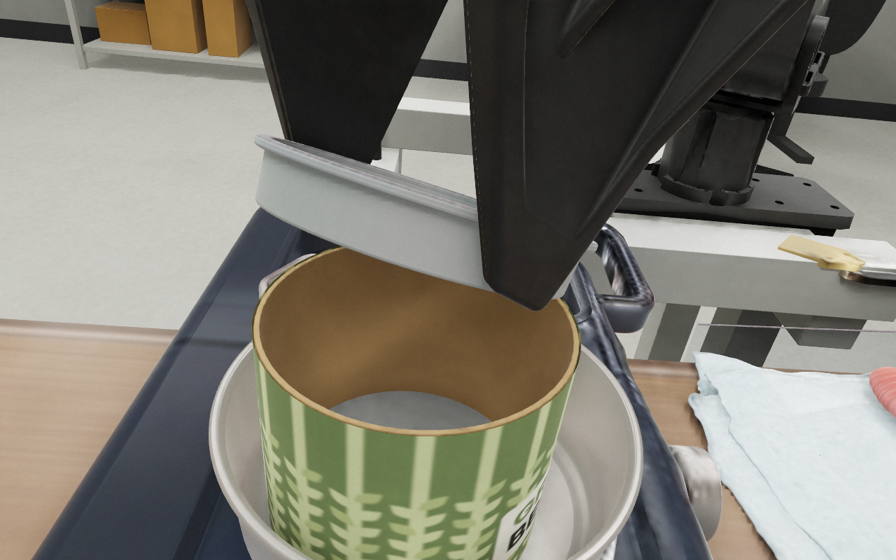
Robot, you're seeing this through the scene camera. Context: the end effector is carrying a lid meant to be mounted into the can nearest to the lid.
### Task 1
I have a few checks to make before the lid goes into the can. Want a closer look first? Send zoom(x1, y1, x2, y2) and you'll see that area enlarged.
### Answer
zoom(180, 0, 720, 540)
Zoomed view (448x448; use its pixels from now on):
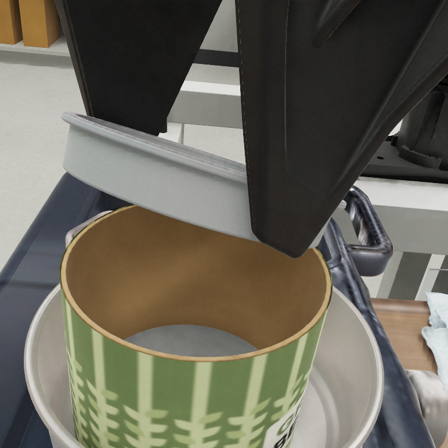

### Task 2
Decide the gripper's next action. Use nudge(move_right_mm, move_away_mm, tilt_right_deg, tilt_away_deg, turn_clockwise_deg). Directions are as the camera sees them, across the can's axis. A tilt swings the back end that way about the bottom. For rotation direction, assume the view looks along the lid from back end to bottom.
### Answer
nudge(2.2, -3.0, -13, -22, 0)

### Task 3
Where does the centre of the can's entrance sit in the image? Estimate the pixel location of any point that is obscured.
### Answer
(198, 262)

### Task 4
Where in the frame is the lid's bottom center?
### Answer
(193, 202)

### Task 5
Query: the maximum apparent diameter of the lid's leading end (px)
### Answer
268 px

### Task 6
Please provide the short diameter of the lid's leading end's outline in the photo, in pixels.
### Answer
34 px

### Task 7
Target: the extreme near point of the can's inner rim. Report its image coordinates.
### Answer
(193, 357)

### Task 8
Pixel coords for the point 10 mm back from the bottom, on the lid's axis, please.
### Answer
(206, 160)

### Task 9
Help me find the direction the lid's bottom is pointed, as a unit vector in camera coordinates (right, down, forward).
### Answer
[-0.31, 0.94, 0.16]

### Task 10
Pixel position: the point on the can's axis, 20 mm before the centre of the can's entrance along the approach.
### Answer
(204, 186)

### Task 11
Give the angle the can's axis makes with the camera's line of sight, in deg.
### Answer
54°

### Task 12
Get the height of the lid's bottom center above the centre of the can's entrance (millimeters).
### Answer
14.2 mm

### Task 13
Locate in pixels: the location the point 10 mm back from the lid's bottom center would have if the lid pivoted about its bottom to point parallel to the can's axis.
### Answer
(196, 162)

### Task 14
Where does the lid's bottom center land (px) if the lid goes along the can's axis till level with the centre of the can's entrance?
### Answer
(190, 254)
